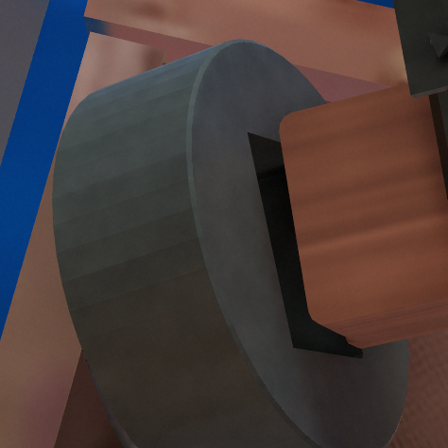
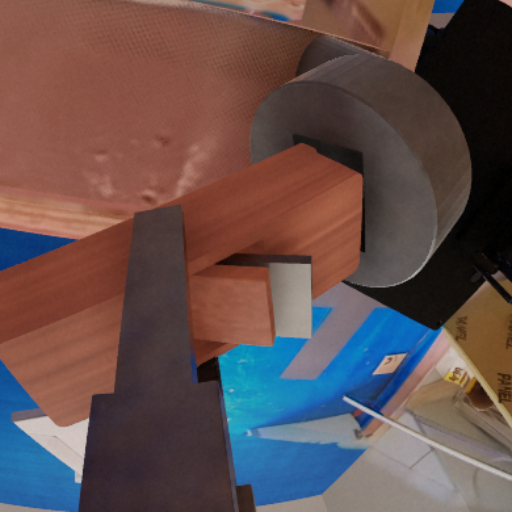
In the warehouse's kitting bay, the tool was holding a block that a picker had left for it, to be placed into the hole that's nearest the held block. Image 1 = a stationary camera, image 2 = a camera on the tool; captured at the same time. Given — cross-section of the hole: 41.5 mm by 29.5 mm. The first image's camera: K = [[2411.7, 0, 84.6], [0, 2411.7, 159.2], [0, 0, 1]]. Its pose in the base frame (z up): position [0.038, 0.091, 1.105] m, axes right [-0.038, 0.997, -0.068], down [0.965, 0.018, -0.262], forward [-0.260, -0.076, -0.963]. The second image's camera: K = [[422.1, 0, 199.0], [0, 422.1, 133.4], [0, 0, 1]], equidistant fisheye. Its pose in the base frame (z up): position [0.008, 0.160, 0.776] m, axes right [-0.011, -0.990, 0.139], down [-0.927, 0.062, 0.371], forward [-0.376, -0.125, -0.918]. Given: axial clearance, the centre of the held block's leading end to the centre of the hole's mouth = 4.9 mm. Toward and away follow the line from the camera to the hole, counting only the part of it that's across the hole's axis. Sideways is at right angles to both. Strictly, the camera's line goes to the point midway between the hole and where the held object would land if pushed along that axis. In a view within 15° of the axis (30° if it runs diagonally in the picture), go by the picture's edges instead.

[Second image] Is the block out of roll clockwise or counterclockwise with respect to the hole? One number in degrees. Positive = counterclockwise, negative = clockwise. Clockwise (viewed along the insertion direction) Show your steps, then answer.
Across its leading end, its midline runs from x=330, y=154 to x=331, y=250
Matched to the hole, that would run from x=328, y=153 to x=333, y=250
So it's rolled about 2° clockwise
=> -2
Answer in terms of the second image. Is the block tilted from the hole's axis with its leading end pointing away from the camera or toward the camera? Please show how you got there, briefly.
If it were straight, the block would be seen about 52° from end-on
It's seen about 57° from end-on
Its back end leans 57 - 52 = 5° away from the camera, so its leading end points toward the camera
=> Toward
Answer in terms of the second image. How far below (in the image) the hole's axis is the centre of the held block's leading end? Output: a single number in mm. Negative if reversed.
+3.6
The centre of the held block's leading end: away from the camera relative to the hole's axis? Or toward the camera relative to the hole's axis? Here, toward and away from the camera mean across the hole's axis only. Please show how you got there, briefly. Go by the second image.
The second image: leading end at x=331, y=206, hole at x=330, y=194
The first image: leading end at x=318, y=235, hole at x=306, y=247
Let g be the gap along the axis, d the offset away from the second image's camera, and s the offset downward in the second image
s ≈ 3.6 mm
In the second image it looks 2.1 mm out along the axis: 0.78 g + 0.63 d - 0.01 s = 2.1
In the first image it looks -1.5 mm across the axis (down is positive): -0.55 d - 0.83 s = -1.5
Solving: g = 4.9 mm, d = -2.7 mm
=> Toward
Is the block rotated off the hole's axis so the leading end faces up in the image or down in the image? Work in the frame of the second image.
Down
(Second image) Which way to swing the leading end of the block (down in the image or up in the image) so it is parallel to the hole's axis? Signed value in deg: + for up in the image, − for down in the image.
+8
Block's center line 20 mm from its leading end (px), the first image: x=420, y=210
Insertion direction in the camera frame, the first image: [-0.83, 0.30, 0.48]
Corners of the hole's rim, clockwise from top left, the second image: x=292, y=133, x=362, y=152, x=365, y=253, x=304, y=225
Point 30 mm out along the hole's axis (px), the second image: x=271, y=240
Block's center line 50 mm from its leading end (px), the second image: x=203, y=275
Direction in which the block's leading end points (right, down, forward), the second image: [0.87, -0.34, 0.36]
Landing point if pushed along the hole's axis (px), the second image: x=340, y=198
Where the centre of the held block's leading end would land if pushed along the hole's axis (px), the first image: x=295, y=242
